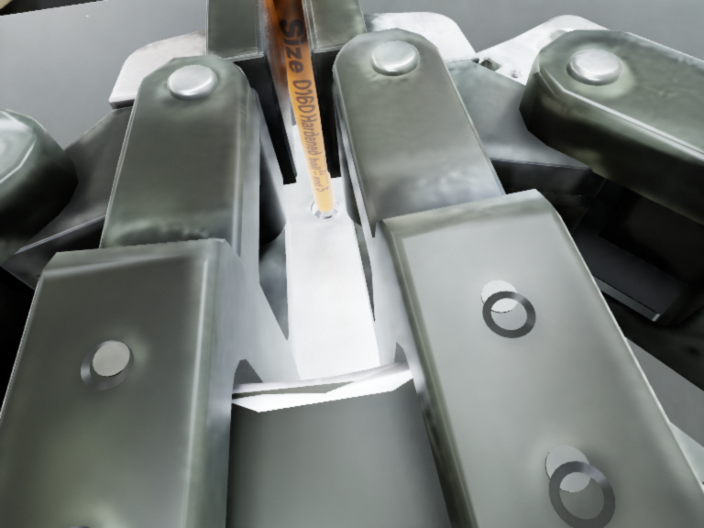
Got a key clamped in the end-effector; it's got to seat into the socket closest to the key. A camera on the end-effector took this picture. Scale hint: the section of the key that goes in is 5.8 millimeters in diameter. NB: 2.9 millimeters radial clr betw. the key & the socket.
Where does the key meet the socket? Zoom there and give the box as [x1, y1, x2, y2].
[260, 150, 380, 270]
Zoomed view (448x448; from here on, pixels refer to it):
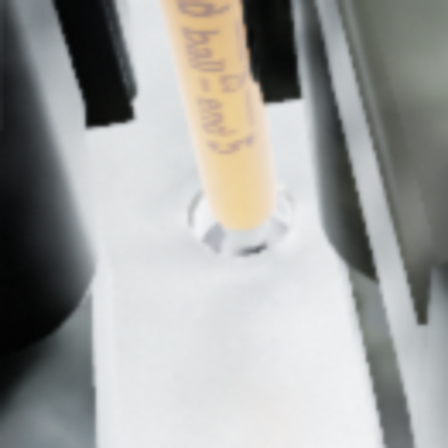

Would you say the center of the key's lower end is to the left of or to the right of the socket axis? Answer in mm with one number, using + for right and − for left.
+0.4

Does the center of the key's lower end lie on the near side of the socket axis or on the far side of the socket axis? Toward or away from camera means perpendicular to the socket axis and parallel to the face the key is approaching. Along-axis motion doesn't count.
Near side

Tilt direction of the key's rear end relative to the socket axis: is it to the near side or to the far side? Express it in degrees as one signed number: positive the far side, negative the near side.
-21

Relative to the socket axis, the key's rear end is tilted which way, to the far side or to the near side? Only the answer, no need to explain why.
Near side

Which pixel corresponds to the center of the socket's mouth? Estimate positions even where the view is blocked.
(241, 213)

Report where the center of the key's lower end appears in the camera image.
(247, 230)

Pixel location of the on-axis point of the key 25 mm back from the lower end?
(233, 151)

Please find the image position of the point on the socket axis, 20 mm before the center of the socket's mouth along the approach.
(224, 96)

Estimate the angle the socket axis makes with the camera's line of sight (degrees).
41

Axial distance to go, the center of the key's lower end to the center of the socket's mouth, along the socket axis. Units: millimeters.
5.6 mm

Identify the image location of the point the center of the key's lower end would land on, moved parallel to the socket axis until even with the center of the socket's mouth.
(252, 261)

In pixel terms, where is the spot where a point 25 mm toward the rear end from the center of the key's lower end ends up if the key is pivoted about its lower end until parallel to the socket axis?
(224, 74)
